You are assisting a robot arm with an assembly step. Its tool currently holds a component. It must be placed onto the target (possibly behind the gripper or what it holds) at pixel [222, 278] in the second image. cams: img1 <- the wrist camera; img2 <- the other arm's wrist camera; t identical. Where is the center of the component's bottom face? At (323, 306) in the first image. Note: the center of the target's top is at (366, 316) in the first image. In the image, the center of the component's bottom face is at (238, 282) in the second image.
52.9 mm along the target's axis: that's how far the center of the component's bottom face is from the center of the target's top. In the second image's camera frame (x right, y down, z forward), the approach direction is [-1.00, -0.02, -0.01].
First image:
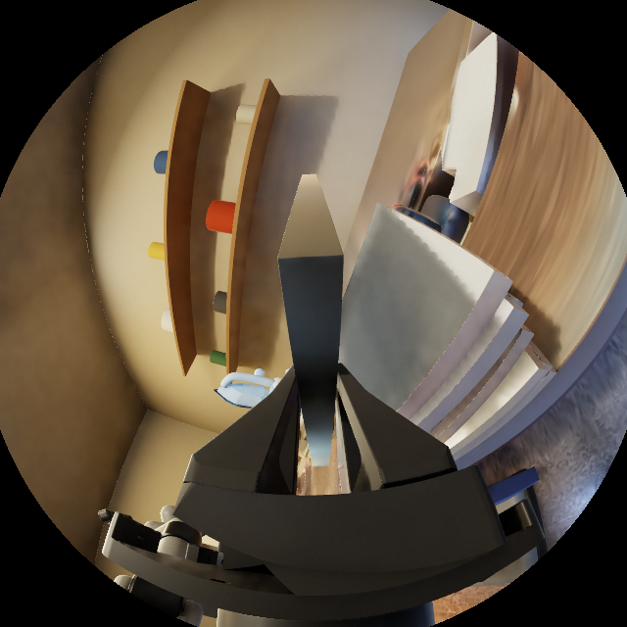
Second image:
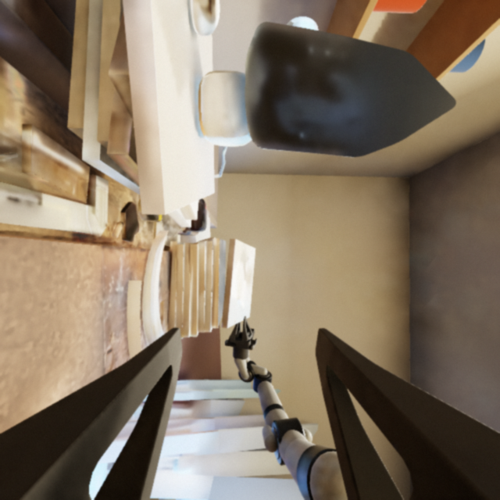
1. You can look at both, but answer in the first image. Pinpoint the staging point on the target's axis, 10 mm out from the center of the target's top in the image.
(358, 315)
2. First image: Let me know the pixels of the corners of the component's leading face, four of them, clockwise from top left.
(316, 174), (343, 255), (329, 466), (320, 314)
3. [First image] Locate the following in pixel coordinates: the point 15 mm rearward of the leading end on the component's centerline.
(309, 307)
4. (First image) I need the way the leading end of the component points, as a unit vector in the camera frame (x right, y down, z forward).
[1.00, -0.04, -0.01]
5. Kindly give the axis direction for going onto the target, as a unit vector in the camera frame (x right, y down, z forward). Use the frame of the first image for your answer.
[0.97, 0.22, 0.12]
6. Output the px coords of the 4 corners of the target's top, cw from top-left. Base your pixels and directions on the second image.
(219, 238), (226, 240), (224, 309), (217, 328)
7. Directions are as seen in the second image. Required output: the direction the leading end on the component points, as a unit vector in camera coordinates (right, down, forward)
[-0.96, -0.06, 0.28]
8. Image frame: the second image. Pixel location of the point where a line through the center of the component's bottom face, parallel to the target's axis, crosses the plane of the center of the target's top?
(222, 281)
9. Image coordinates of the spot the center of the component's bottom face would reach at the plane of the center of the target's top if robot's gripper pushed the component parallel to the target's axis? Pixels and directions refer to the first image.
(370, 317)
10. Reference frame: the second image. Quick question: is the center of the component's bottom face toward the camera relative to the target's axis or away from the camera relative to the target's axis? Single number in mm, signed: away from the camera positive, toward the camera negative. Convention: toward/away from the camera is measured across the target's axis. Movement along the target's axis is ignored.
+9
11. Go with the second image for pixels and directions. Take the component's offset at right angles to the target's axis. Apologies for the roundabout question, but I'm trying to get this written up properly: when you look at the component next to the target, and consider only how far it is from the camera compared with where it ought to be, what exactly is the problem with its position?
It's too far from the camera
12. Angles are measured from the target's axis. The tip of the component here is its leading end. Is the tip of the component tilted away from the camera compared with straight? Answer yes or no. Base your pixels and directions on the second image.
yes
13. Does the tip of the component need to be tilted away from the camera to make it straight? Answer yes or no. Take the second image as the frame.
no
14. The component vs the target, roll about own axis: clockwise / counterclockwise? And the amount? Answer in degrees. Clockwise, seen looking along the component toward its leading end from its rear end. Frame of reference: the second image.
clockwise, 6 deg
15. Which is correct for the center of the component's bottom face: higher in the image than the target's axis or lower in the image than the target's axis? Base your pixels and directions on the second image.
lower
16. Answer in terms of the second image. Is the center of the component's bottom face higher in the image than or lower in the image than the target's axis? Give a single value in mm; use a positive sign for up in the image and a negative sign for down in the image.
-11
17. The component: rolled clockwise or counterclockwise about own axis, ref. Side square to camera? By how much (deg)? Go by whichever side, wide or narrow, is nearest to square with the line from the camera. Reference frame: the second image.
counterclockwise, 2 deg
